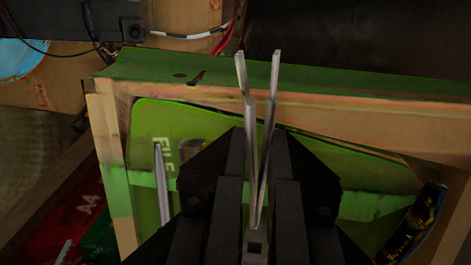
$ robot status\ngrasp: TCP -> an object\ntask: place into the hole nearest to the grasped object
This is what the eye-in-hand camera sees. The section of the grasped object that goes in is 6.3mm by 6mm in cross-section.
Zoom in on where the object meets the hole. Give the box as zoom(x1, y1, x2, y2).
zoom(180, 155, 290, 265)
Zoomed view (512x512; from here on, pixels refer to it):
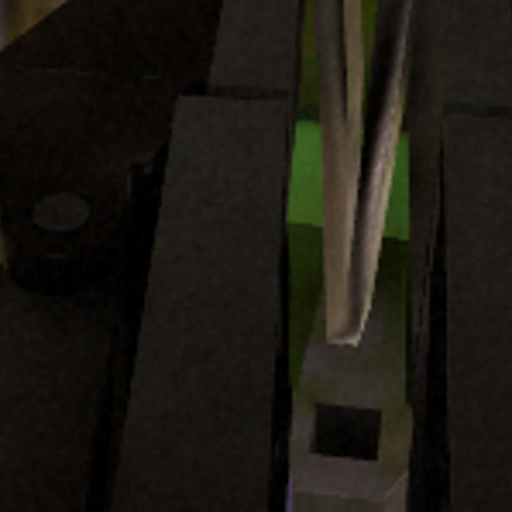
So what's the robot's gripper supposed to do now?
Swing the object's tail end 8° farther from the camera, pivoting on its leading end. Roll it 10° counterclockwise, as seen from its tail end. Shift the object 1.5 mm farther from the camera. Then push it straight in.
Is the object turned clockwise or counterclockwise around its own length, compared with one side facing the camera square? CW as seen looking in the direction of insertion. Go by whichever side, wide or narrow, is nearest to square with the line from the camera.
clockwise
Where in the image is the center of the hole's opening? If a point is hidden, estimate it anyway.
[345, 431]
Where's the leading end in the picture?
[348, 326]
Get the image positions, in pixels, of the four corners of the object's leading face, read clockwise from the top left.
[339, 302], [370, 310], [357, 350], [326, 341]
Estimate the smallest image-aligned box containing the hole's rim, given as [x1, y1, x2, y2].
[307, 402, 382, 461]
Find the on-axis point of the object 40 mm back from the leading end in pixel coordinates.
[361, 76]
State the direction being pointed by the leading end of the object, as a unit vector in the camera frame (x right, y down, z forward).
[0.00, 0.82, 0.57]
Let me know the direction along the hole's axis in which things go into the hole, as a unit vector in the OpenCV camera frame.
[0.00, 0.89, 0.45]
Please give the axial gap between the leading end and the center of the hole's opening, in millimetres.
19.1 mm
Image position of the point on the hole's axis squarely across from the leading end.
[349, 317]
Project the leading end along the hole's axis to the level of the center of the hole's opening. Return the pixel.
[344, 440]
